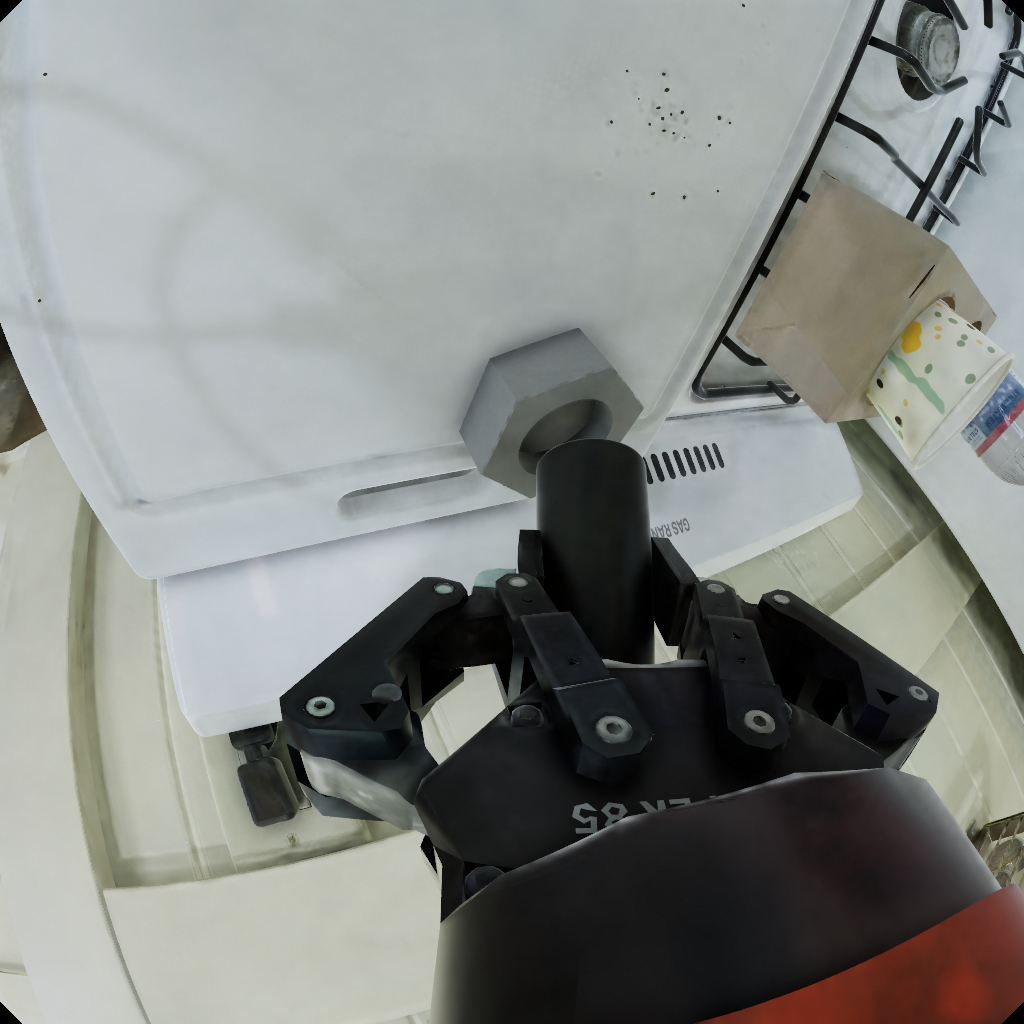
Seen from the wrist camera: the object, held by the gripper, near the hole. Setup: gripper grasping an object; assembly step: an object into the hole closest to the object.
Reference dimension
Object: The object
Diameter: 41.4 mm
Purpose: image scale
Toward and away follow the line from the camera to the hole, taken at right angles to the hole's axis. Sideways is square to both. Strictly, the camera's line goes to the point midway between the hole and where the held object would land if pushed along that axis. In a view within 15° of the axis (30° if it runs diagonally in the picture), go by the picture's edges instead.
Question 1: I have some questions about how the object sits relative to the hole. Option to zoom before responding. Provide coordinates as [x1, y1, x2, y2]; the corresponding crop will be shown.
[420, 270, 820, 670]
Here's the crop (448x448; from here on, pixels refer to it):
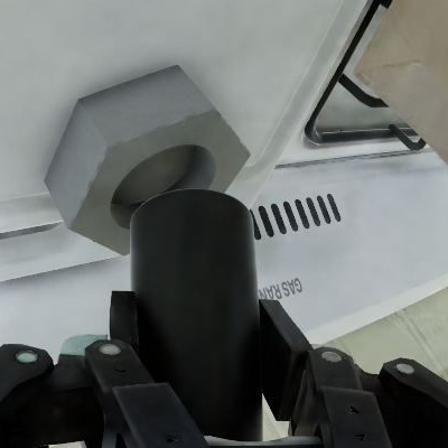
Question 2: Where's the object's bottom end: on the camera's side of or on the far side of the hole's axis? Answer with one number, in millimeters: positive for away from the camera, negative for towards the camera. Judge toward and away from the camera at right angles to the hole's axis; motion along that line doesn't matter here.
-6.9
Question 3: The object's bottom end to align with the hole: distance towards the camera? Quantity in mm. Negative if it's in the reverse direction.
-6.9
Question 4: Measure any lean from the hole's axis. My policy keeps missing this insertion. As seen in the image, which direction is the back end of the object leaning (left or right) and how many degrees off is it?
Left, 25.8 degrees
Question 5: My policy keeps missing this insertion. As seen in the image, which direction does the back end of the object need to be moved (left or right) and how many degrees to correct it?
Right, 25.8 degrees
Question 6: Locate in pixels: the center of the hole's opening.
(164, 189)
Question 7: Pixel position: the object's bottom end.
(191, 221)
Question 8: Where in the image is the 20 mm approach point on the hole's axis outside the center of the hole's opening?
(191, 230)
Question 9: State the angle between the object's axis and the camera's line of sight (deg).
57.5
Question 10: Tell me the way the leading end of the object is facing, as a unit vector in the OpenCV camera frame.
[0.05, -0.89, 0.46]
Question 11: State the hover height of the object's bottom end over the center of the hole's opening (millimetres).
21.1
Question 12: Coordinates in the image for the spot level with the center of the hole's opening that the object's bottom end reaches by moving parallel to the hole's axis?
(162, 178)
